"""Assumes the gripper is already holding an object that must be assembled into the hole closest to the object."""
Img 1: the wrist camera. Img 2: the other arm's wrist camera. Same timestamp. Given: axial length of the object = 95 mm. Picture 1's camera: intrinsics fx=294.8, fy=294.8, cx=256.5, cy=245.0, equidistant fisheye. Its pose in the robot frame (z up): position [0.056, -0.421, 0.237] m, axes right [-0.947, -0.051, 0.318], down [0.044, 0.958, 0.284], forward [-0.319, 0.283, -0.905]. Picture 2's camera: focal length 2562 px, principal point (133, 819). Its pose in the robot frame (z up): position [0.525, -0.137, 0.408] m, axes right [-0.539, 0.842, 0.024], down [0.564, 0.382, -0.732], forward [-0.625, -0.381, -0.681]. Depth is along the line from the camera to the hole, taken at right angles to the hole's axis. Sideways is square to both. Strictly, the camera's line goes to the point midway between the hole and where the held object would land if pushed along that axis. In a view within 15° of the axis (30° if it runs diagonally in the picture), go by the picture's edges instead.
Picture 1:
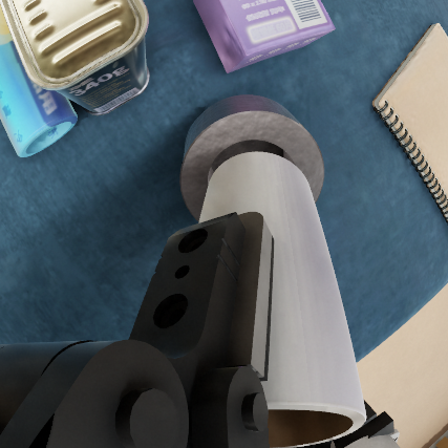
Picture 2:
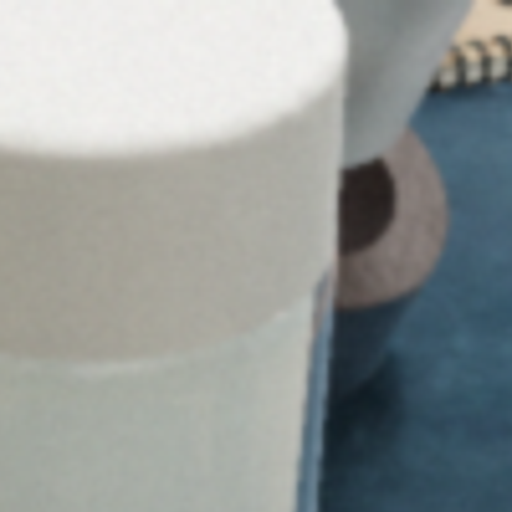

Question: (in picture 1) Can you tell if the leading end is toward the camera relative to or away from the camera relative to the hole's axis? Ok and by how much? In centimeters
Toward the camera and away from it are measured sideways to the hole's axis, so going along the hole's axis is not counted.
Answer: toward, 0.7 cm
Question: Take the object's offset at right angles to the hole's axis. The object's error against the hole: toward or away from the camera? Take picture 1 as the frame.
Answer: Toward
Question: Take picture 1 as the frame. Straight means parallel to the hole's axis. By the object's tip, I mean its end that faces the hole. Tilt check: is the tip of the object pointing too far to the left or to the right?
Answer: right
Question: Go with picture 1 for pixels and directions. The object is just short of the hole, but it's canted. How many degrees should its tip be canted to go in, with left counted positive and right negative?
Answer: +7°
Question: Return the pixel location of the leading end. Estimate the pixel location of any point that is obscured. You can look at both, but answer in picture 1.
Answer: (259, 200)
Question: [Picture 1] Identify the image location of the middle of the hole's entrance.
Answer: (254, 183)
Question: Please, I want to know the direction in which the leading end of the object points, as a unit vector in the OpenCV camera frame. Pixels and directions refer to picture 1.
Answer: [-0.01, -0.66, 0.75]
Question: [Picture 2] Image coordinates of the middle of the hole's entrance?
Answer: (302, 180)
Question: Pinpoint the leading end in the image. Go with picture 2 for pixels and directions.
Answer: (316, 88)
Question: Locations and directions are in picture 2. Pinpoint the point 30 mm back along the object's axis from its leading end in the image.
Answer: (354, 11)
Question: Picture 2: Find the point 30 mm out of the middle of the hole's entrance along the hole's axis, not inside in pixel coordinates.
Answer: (343, 99)
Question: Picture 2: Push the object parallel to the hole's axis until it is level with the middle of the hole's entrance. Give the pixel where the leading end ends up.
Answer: (276, 168)
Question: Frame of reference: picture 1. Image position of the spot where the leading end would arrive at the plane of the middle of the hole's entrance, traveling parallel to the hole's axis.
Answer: (251, 171)
